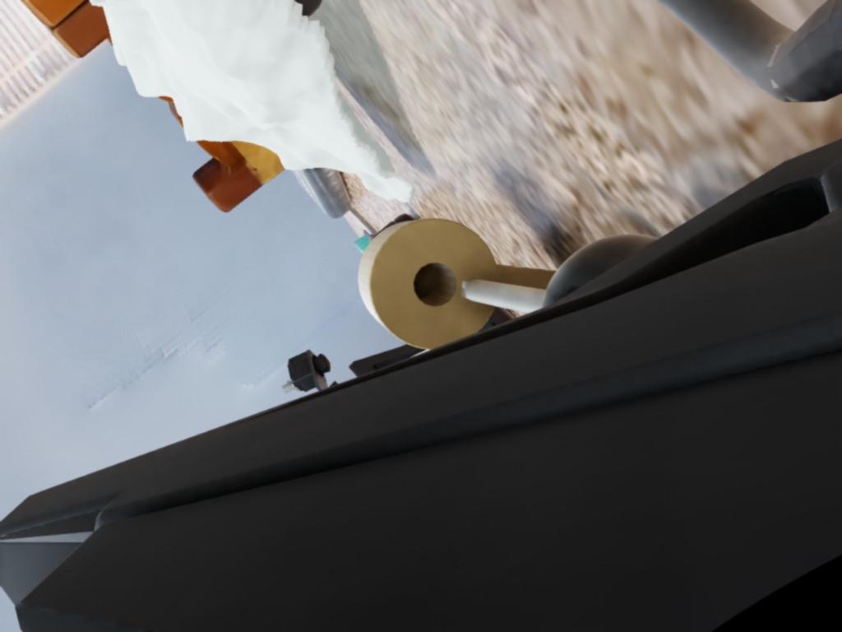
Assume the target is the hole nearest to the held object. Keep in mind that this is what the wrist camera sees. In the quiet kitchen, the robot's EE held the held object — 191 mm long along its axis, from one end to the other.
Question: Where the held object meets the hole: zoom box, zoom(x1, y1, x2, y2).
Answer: zoom(400, 210, 550, 360)
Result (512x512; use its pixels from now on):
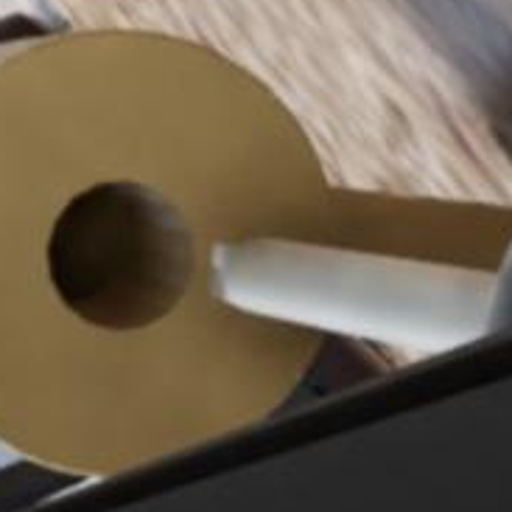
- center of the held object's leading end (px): [218, 267]
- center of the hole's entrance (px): [121, 255]
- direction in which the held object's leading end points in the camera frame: [-0.24, -0.08, 0.97]
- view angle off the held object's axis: 17°
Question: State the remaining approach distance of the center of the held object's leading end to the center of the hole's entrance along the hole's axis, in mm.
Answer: Hard to tell when looking along the axis: probably 0 to 20 mm. A side view would settle it.
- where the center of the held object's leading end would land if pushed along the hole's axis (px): [213, 266]
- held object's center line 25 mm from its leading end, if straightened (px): [289, 289]
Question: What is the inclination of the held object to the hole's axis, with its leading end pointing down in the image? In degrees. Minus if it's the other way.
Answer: 0
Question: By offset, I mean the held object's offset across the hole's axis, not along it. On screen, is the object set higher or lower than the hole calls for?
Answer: lower
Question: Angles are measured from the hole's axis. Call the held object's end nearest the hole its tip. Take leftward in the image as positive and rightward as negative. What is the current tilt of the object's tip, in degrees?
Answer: 6°
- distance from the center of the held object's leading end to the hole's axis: 7 mm
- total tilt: 6°
